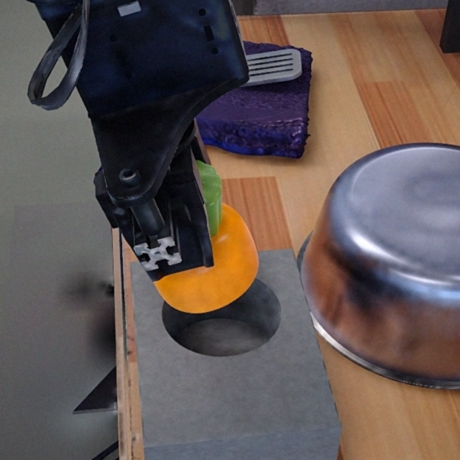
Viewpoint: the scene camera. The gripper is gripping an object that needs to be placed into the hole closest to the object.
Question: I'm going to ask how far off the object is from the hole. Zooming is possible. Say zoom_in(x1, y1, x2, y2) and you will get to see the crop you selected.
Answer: zoom_in(120, 170, 370, 420)
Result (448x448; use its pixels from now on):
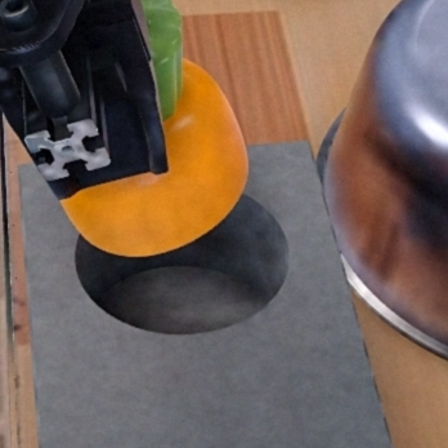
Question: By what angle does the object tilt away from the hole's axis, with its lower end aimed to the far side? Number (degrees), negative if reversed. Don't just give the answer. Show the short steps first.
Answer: Lower end at (159, 184)
10 mm back along its center line: (145, 152)
If it were straight, that would be at (158, 147)
The difference has a component of 2.8 px to the near side
At about 3.48 px/mm, that's 2.8 / 3.48 = 0.8 mm
Its back end leans asin(0.8 / 10) = 5° that way, so its lower end points to the far side
So: 5
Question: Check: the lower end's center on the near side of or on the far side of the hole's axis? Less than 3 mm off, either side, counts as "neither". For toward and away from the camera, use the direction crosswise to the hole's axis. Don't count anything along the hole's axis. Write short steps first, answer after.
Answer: Lower end at (159, 184), hole at (182, 253)
Gap along the axis ≈ 14.3 mm
Pushed straight in, it lands at (159, 234)
Its miss has a component of 19.1 px to the far side
Scale that way ≈ 3.54 px/mm
Offset = 19.1 / 3.54 = 5.4 mm
So: Far side
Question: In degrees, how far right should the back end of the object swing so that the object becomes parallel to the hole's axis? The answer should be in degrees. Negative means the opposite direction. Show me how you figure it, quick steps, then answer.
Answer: Lower end at (159, 184)
10 mm back along its center line: (145, 152)
If it were straight, that would be at (158, 147)
The difference has a component of 13.9 px left
At about 5.09 px/mm, that's 13.9 / 5.09 = 2.7 mm
Its back end leans asin(2.7 / 10) = 16° that way, so its lower end points right
So: 16
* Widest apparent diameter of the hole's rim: 214 px
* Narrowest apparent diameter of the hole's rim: 154 px
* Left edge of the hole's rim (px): (74, 253)
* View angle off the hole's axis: 43 degrees
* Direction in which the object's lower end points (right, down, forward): [0.26, 0.67, 0.70]
